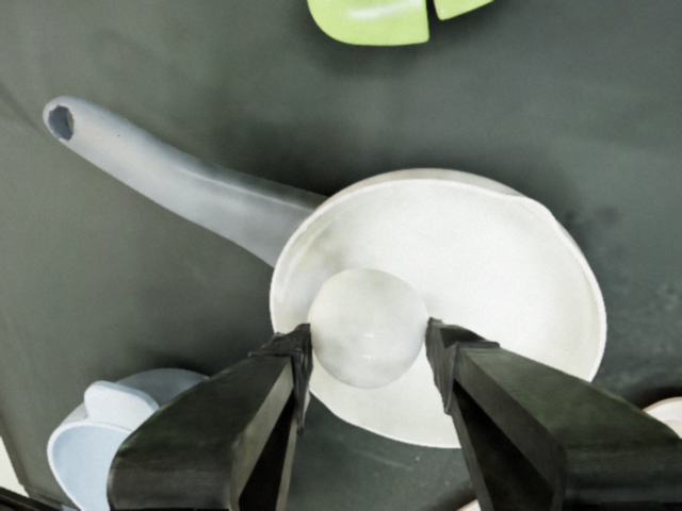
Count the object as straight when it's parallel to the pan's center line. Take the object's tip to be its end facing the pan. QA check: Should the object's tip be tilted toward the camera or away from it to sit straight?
The tip should be tilted 5.3° away from the camera.
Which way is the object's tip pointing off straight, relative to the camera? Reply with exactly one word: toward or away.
toward
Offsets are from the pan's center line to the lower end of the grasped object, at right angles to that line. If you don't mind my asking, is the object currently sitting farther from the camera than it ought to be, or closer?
closer
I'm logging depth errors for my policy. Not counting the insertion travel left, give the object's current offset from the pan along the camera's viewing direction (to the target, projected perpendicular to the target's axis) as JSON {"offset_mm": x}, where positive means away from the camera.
{"offset_mm": -10}
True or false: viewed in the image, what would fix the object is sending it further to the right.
True
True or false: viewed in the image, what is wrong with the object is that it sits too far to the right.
False
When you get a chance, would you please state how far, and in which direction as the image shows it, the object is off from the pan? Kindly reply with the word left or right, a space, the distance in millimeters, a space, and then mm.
left 19 mm
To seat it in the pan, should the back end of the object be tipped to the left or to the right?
left
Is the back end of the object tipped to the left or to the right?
right
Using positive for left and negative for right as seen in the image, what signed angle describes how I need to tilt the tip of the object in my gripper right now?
-1.7°
